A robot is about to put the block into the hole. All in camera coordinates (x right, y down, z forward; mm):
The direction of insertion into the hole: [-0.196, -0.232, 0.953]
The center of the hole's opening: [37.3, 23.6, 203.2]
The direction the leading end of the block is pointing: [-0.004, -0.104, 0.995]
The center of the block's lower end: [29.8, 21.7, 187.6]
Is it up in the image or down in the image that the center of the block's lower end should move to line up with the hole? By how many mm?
5.6 mm down

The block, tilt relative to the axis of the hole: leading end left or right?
Right

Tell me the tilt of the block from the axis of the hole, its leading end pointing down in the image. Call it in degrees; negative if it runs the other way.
+7.7

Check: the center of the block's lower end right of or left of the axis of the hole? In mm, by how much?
10.3 mm left
